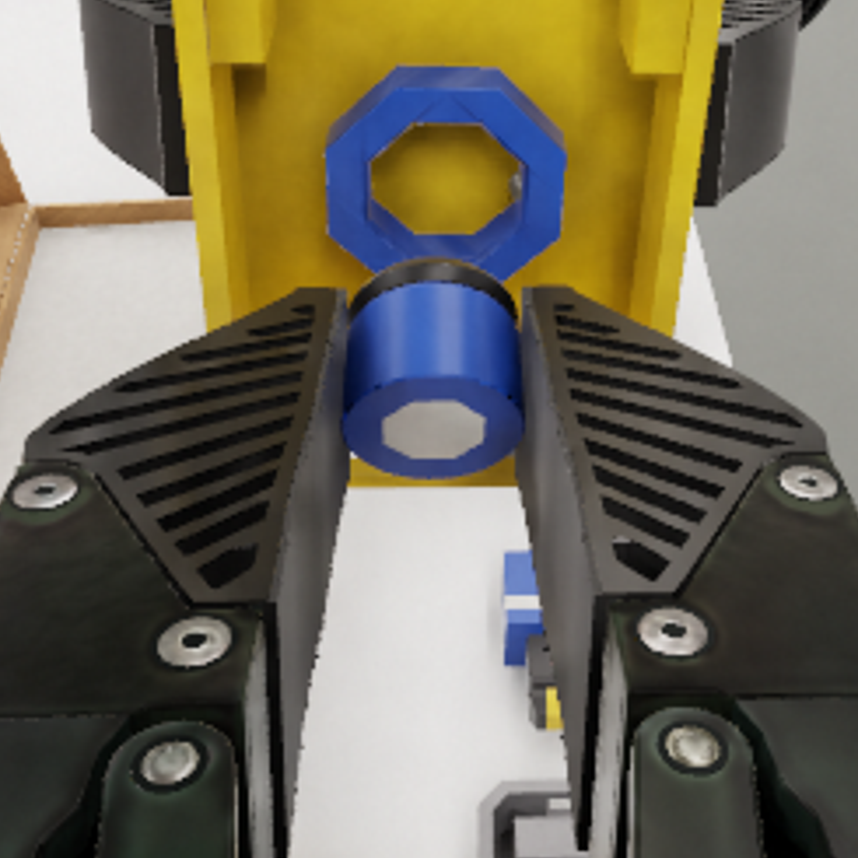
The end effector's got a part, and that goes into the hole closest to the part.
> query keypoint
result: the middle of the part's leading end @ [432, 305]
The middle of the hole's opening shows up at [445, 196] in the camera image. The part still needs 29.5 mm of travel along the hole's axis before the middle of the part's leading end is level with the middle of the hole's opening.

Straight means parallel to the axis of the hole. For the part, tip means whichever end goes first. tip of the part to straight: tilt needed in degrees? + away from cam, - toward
+15°

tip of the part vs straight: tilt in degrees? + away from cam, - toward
-15°

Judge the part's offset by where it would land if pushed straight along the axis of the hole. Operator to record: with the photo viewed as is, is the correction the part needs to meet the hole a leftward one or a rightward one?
Rightward

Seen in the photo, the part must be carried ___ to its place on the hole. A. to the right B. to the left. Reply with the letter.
A

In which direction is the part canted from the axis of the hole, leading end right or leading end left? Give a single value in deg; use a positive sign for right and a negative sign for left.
0
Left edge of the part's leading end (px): [352, 307]
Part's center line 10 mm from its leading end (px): [433, 367]
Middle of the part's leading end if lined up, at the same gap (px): [448, 309]
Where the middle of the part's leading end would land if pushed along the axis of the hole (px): [432, 193]
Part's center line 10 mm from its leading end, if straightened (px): [433, 352]
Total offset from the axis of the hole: 2.1 mm
